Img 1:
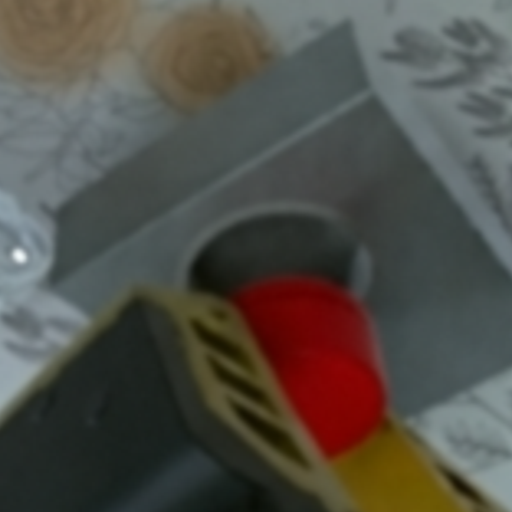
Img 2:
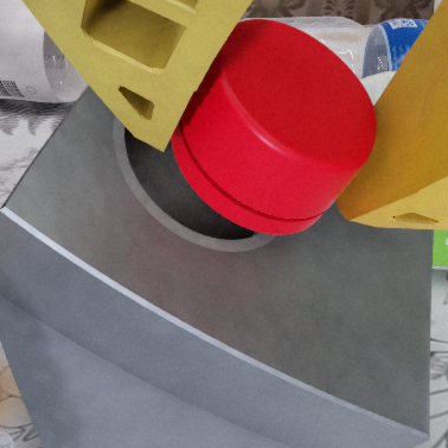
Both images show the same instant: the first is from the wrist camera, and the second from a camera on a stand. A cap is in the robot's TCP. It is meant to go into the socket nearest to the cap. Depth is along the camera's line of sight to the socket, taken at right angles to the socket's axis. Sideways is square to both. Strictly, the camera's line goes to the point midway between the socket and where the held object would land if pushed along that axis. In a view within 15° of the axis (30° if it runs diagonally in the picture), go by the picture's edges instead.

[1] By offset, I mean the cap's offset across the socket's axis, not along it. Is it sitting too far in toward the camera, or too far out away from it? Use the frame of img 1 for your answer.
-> Too far out away from it

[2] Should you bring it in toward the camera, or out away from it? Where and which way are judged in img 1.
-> In toward the camera

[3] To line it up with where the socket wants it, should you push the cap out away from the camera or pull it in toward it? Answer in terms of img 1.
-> Pull in

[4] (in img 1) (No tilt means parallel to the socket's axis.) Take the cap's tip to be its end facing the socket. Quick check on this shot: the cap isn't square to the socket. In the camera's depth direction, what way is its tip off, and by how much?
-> Away from the camera, 4°

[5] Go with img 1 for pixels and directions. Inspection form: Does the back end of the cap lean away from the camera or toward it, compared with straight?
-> The back end leans 4° toward the camera.
